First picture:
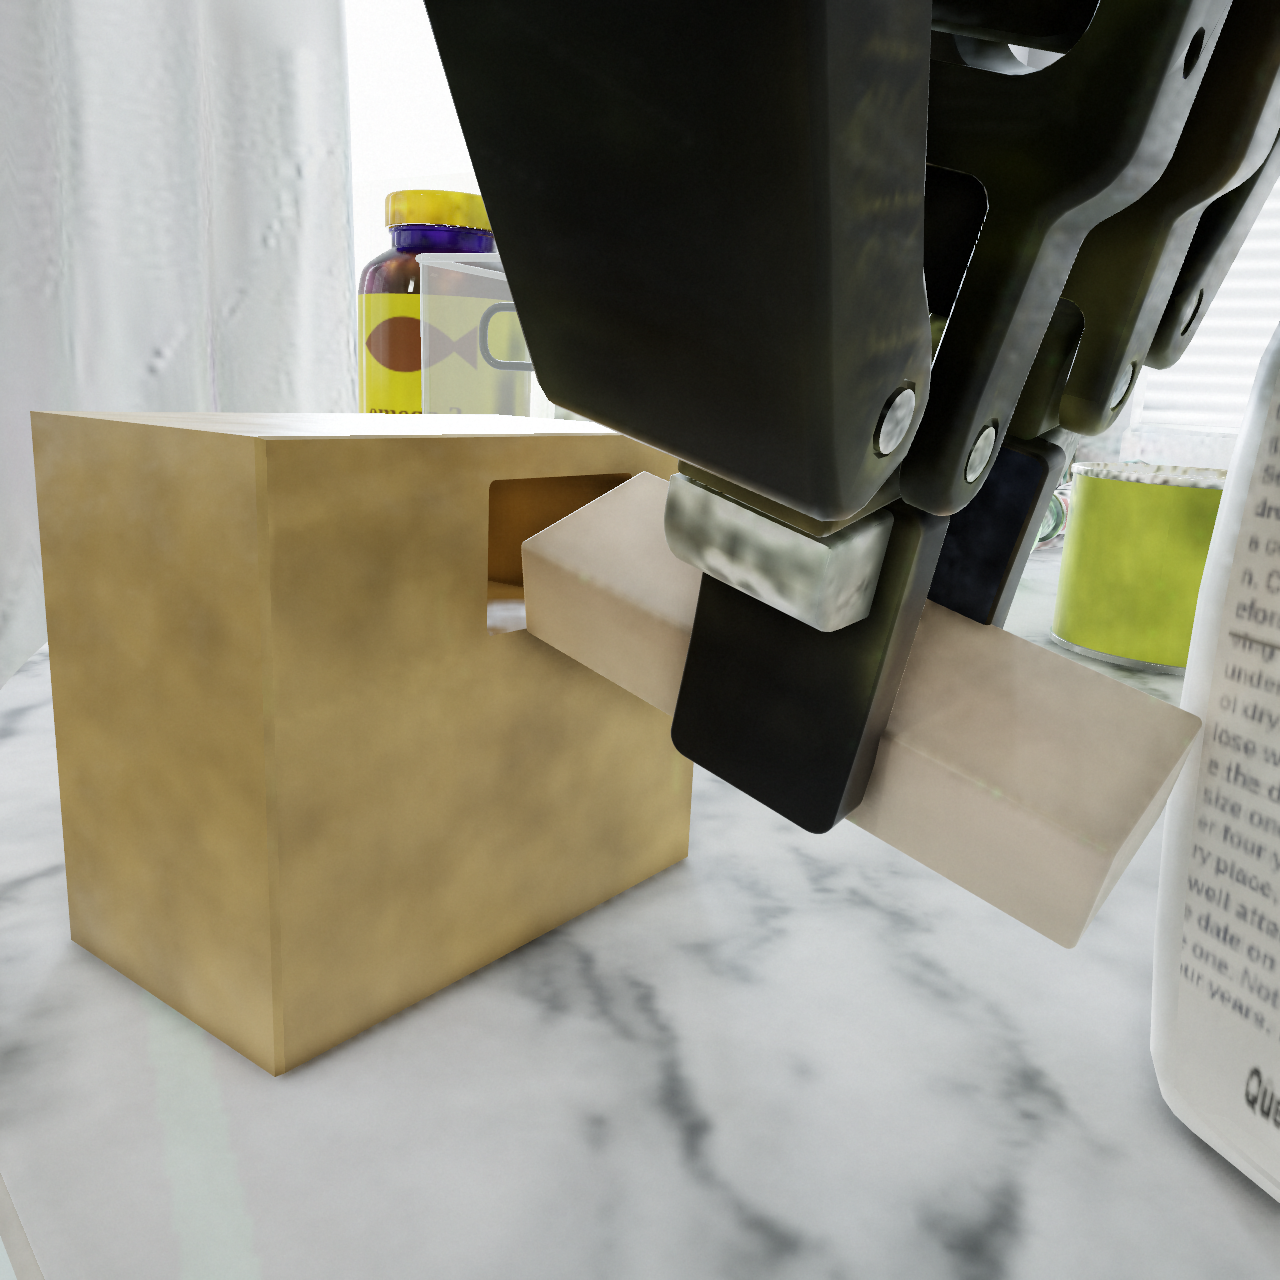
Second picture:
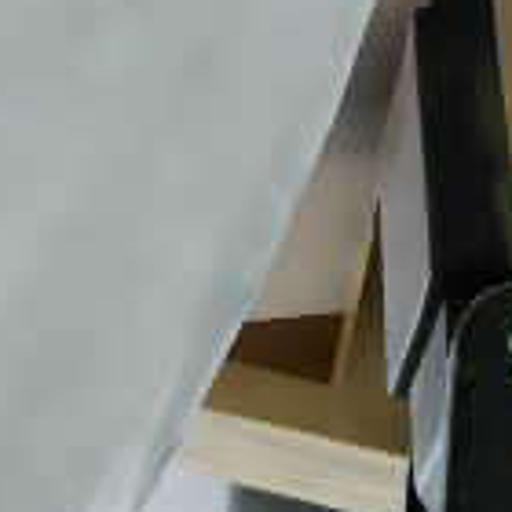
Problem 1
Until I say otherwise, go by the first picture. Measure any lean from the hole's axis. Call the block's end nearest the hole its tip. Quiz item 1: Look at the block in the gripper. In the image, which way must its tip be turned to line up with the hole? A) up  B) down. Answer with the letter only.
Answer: B

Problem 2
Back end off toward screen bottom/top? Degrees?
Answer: Toward screen bottom, 15°

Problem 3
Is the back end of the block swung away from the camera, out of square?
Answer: Yes

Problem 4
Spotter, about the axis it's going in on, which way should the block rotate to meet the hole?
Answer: Clockwise

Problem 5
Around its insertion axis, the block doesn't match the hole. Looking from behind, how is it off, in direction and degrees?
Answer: Counter-clockwise by 21°
